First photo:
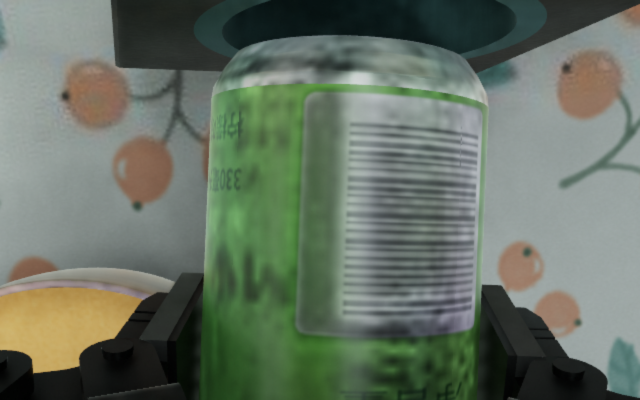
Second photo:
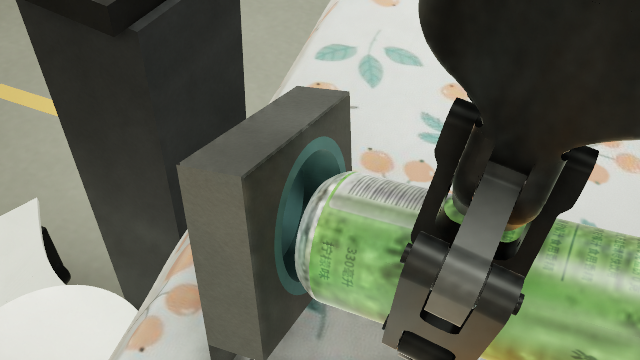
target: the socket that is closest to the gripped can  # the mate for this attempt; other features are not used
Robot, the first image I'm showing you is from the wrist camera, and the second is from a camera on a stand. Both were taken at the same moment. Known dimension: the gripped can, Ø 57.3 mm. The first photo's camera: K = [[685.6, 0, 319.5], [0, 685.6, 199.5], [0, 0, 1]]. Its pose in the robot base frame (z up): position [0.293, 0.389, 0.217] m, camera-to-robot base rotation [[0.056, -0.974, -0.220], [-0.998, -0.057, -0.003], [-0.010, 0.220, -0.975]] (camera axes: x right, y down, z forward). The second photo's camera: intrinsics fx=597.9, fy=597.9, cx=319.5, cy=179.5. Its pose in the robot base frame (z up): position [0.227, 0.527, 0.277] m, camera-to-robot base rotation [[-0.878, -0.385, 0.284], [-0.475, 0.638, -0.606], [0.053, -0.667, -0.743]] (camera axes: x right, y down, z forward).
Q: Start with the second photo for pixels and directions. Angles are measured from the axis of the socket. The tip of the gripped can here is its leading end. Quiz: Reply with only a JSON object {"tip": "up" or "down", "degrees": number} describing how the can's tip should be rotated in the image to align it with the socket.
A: {"tip": "down", "degrees": 3}
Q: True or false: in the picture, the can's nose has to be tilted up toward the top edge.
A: False
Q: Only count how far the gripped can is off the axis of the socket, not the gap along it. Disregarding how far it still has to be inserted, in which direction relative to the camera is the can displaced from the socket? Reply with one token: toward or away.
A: away
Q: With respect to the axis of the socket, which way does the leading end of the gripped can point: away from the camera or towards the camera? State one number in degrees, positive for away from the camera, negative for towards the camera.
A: 1
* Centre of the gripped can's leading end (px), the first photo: (350, 63)
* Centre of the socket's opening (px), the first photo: (367, 34)
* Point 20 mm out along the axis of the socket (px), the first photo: (369, 132)
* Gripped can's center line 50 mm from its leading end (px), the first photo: (340, 300)
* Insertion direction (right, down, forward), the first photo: [-0.02, -1.00, 0.03]
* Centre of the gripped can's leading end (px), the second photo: (323, 231)
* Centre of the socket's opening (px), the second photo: (314, 215)
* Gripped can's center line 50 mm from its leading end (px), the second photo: (433, 263)
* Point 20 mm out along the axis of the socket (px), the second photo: (357, 224)
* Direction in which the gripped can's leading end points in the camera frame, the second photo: [-0.87, -0.21, 0.43]
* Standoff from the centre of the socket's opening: 5 mm
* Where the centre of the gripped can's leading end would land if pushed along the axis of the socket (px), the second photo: (313, 229)
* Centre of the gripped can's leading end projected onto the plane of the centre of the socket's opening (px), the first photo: (350, 41)
